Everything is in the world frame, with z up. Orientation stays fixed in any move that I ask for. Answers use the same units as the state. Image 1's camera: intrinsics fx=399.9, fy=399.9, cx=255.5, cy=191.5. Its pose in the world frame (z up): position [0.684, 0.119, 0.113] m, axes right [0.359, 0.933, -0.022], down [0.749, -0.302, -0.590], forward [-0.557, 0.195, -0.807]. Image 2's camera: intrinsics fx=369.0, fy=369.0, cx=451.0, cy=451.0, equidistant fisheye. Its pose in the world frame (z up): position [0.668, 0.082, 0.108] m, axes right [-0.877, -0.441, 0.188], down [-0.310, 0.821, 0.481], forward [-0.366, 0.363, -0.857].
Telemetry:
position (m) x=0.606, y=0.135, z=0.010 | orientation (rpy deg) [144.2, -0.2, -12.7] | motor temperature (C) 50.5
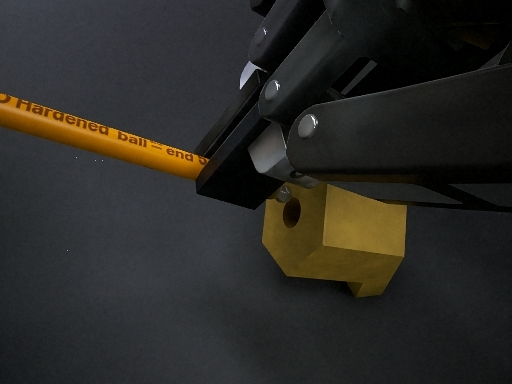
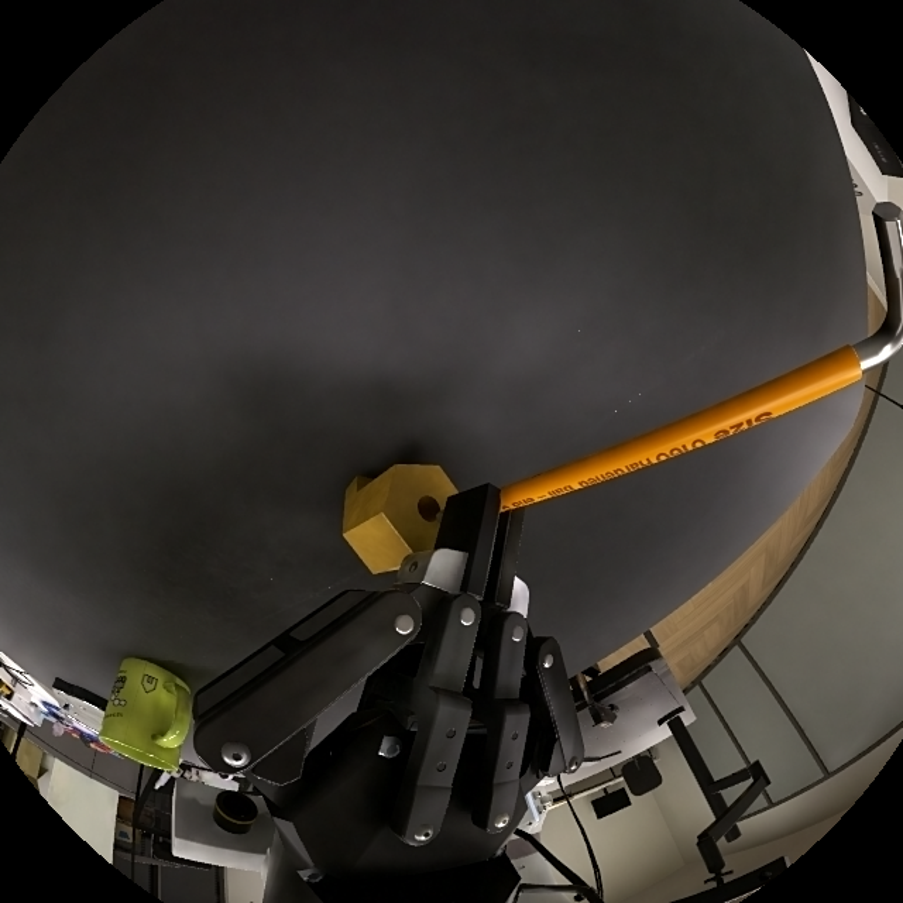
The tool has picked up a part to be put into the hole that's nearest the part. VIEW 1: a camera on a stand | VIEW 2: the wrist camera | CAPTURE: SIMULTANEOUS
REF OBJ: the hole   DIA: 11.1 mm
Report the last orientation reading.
[144.2, -0.2, -12.7]
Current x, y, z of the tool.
x=0.606, y=0.135, z=0.010
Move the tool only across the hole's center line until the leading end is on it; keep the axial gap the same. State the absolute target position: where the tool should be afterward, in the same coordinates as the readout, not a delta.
x=0.611, y=0.133, z=0.008
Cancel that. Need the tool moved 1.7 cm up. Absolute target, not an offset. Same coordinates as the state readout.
x=0.606, y=0.135, z=0.027
